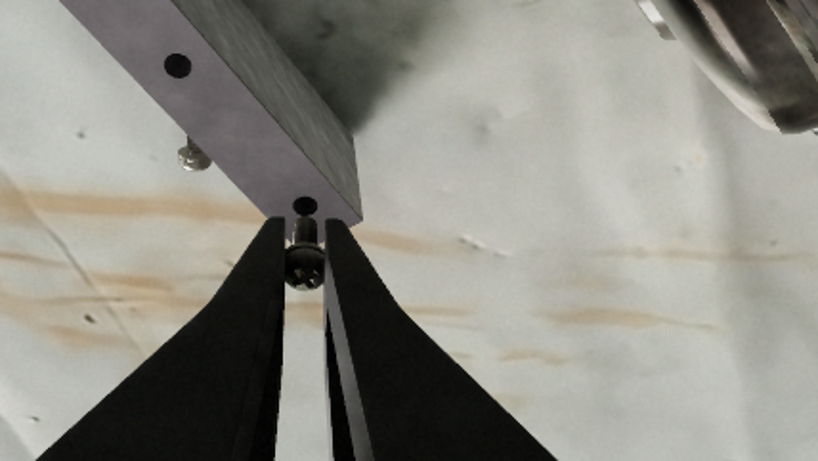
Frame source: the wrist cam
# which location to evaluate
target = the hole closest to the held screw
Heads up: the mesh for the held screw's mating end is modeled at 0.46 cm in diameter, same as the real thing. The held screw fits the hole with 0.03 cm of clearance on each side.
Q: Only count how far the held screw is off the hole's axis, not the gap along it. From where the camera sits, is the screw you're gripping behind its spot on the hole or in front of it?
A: In front
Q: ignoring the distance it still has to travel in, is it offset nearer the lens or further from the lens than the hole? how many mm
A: nearer the lens, 1.8 mm
